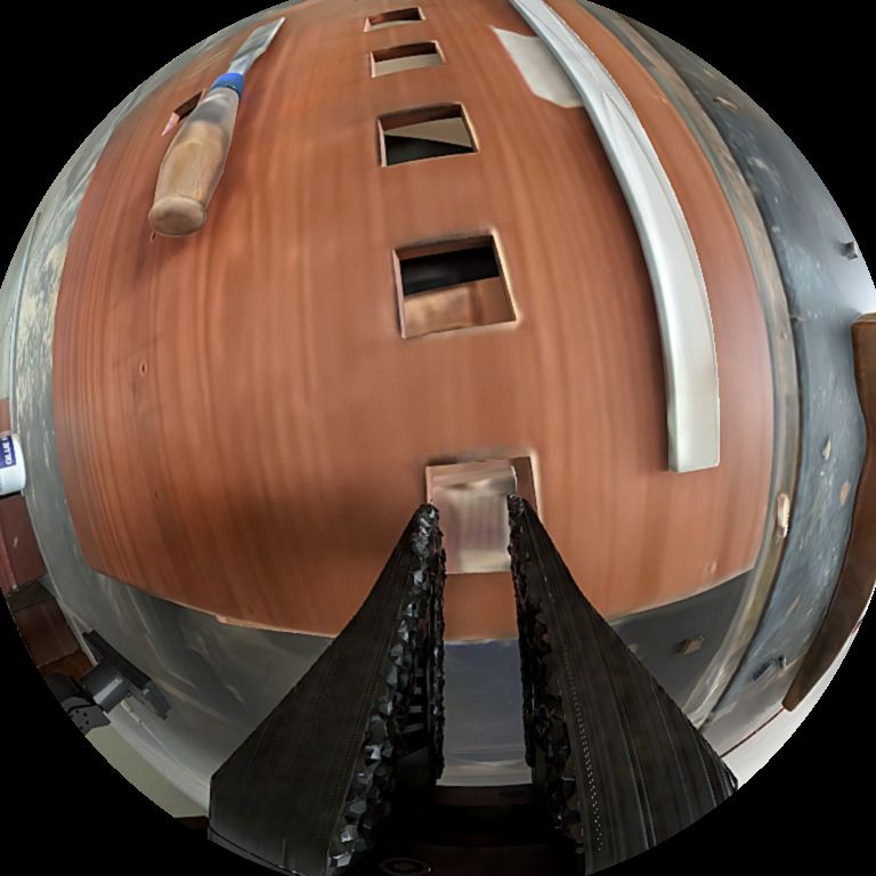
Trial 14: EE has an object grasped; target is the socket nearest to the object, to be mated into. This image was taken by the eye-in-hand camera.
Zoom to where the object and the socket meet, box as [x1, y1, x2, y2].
[360, 410, 580, 630]
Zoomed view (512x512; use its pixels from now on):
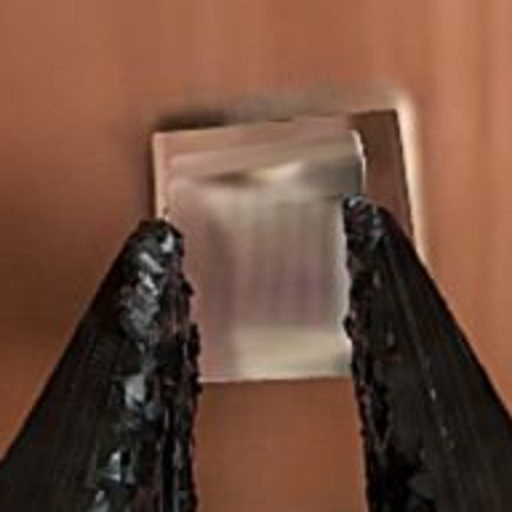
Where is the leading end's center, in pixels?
[267, 253]
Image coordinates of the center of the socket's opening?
[282, 228]
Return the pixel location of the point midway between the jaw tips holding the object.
[263, 242]
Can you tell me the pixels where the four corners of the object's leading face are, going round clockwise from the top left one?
[155, 143], [357, 127], [359, 341], [194, 351]
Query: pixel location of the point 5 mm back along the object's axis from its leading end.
[267, 280]
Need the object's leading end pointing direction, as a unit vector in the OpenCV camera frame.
[0.09, -0.42, 0.90]
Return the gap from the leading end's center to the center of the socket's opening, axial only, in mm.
11.5 mm
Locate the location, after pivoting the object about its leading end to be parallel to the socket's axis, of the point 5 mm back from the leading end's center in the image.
[268, 269]
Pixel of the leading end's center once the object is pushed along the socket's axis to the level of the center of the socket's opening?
[266, 222]
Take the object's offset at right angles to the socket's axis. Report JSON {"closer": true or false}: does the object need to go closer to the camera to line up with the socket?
{"closer": false}
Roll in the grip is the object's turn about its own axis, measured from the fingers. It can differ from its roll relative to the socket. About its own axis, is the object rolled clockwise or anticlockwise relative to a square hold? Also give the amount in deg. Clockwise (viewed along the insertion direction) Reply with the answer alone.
clockwise, 1°
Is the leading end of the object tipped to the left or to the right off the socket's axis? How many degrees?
right, 2°
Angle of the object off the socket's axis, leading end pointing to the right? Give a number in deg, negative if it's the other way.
2
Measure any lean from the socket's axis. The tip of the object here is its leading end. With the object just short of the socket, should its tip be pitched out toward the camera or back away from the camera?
Back away from the camera
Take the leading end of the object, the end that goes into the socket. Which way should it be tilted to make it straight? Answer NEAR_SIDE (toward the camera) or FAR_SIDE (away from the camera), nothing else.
FAR_SIDE
